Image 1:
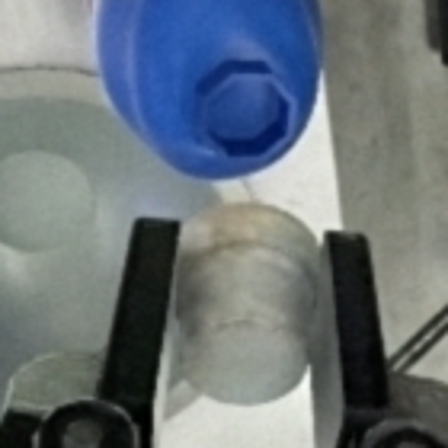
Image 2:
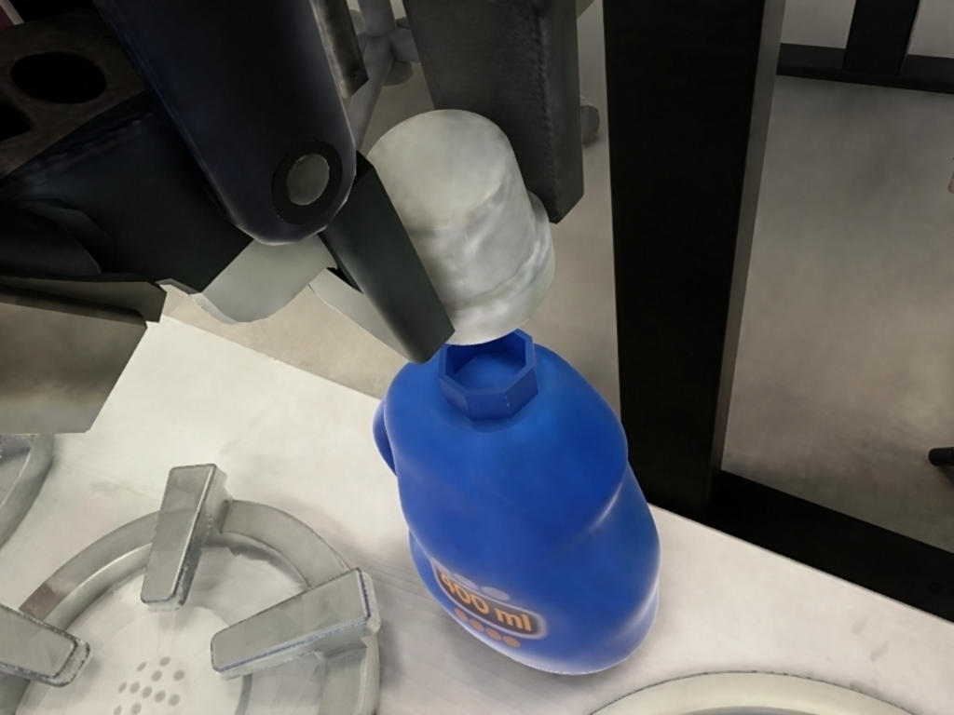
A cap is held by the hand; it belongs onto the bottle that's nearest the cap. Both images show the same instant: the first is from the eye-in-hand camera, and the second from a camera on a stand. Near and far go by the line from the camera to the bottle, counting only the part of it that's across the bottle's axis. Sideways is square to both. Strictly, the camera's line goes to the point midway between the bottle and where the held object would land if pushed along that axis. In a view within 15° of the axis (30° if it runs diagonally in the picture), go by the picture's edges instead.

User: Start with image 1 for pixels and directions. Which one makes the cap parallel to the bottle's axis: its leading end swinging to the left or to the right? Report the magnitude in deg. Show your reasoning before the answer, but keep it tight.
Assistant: Leading end at (246, 259)
20 mm back along its center line: (243, 348)
If it were straight, that would be at (272, 332)
The difference has a component of 33.8 px to the left
At about 6.78 px/mm, that's 33.8 / 6.78 = 5.0 mm
Its back end leans asin(5.0 / 20) = 14° that way, so its leading end points to the right
=> 14° left
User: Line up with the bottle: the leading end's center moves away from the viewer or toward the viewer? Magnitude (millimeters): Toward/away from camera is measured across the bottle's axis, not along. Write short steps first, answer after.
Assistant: Image 1: leading end at (246, 259), bottle at (248, 119)
Image 2: leading end at (471, 271), bottle at (485, 356)
Let g be the gap along the axis, d the offset away from image 1's camera, and s the offset to the right in image 1
s ≈ -10.2 mm
In image 1 it looks 20.4 mm out along the axis: 0.44 g + 0.89 d + 0.06 s = 20.4
In image 2 it looks 12.7 mm out along the axis: 0.67 g - 0.37 d + 0.65 s = 12.7
Solving: g = 32.9 mm, d = 7.3 mm
=> 7.3 mm toward
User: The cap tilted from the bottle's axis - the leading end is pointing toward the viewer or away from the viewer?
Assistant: toward
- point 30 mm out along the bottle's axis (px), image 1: (285, 193)
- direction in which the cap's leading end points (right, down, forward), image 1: [0.07, -0.70, 0.71]
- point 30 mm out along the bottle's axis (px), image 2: (455, 237)
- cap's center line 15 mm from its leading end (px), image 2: (448, 210)
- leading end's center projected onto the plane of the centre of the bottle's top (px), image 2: (503, 403)
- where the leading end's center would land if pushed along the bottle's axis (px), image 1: (213, 170)
